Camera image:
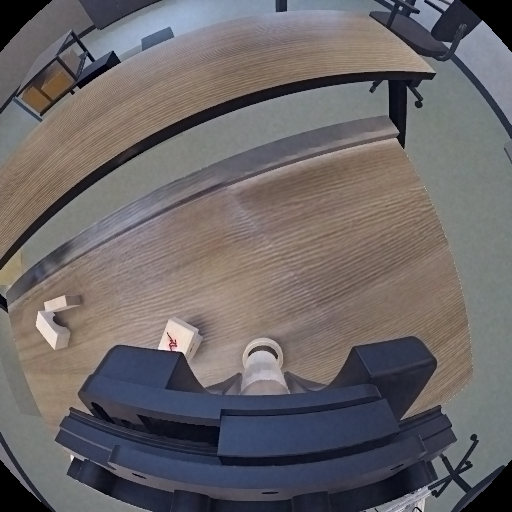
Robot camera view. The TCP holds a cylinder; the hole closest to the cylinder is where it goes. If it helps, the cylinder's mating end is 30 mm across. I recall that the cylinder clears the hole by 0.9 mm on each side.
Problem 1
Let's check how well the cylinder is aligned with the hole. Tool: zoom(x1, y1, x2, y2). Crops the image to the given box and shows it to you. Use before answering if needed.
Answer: zoom(210, 310, 320, 420)
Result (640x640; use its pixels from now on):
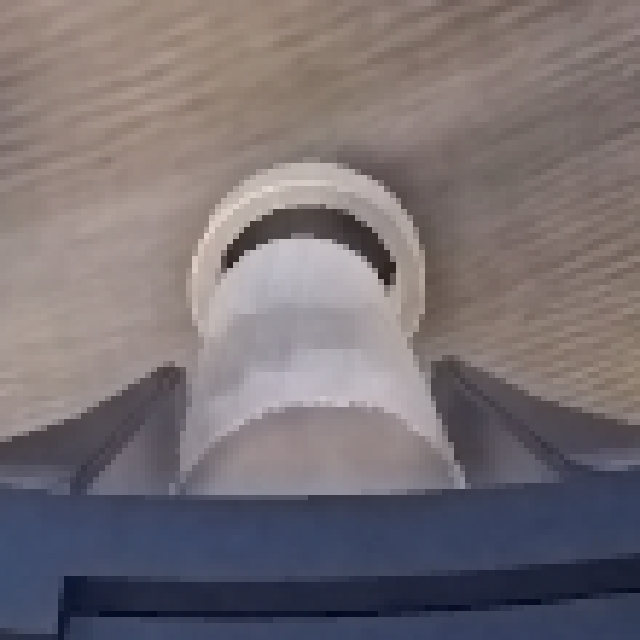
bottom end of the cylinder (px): [300, 324]
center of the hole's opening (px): [306, 291]
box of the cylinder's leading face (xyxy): [208, 236, 393, 409]
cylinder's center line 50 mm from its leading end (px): [308, 416]
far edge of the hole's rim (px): [298, 375]
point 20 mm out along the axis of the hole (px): [302, 330]
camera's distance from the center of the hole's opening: 24.1 cm
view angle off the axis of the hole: 19°
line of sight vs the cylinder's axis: 14°
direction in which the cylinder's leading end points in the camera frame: [0.01, 0.24, 0.97]
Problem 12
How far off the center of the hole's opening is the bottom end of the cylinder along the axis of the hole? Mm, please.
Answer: Unclear at this size: probably 17 to 42 mm. A closer look would help.
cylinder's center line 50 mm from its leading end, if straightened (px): [286, 457]
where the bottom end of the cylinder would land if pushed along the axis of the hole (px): [304, 283]
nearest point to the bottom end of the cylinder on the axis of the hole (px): [302, 333]
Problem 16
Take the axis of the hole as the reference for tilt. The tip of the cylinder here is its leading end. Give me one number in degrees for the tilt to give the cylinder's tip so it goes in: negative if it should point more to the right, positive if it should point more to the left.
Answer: -2°
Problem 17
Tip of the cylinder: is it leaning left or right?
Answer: Left.
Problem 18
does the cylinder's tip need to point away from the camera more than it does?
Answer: no
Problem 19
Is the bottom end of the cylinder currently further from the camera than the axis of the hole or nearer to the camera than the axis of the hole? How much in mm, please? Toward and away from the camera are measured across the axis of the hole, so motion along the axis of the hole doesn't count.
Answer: nearer, 2 mm
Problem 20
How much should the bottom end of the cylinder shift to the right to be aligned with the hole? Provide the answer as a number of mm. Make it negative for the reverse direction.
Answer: 0
